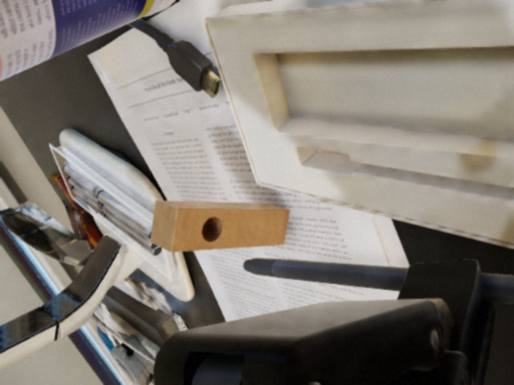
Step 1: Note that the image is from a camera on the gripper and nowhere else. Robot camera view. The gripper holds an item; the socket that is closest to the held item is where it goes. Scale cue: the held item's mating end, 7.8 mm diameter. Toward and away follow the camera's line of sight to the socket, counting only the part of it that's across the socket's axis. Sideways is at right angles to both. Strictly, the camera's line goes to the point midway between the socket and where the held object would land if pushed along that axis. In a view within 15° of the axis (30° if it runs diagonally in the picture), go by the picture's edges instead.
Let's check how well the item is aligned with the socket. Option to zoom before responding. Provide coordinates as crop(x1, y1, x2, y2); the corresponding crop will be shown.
crop(170, 190, 300, 320)
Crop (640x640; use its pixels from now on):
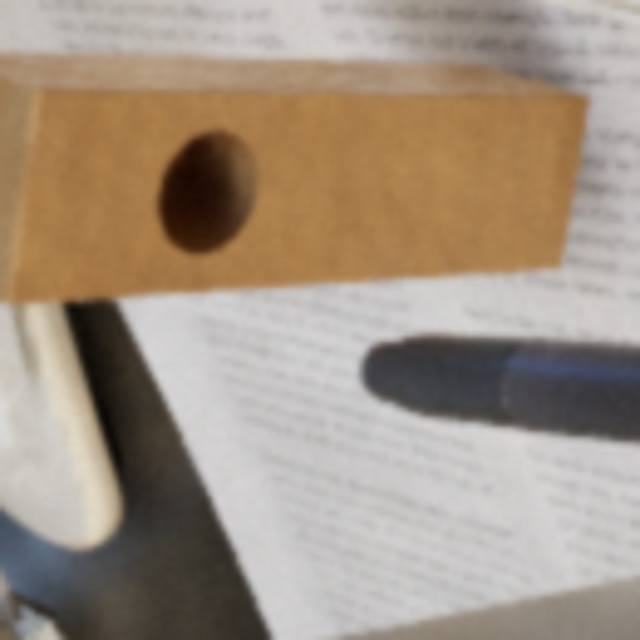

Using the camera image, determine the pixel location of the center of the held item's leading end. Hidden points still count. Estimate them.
(373, 369)

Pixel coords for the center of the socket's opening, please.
(209, 192)

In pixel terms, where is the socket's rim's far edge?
(252, 211)

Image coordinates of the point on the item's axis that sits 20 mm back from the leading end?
(520, 383)

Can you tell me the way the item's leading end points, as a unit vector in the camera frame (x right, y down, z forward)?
[-0.68, 0.05, 0.73]

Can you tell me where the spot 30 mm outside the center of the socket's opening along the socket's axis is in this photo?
(404, 269)

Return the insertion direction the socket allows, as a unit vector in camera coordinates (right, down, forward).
[-0.69, -0.19, 0.70]

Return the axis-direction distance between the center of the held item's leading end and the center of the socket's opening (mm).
29.8

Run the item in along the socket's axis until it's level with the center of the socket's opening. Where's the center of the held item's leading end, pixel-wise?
(182, 285)

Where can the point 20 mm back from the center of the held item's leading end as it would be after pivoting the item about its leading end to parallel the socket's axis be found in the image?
(522, 436)

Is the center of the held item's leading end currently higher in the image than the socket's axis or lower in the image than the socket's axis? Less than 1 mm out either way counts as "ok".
Lower

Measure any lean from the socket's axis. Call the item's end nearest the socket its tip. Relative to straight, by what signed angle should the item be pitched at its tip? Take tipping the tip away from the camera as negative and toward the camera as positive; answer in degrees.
+7°

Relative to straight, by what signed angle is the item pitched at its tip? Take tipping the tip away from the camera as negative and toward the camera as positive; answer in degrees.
-7°

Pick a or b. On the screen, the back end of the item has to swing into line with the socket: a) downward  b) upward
a

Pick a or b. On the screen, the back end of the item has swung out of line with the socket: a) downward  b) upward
b
